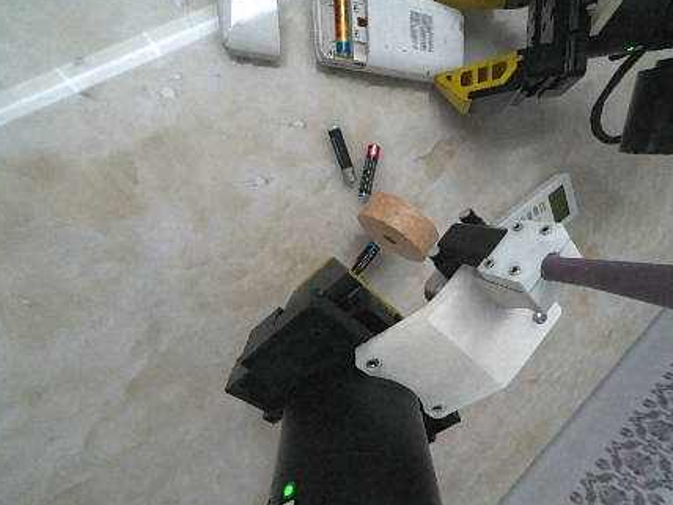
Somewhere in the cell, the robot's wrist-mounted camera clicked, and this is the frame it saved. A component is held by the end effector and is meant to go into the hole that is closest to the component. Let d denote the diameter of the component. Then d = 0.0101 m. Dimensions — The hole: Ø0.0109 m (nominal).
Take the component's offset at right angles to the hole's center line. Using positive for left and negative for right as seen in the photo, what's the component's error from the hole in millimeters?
+6 mm
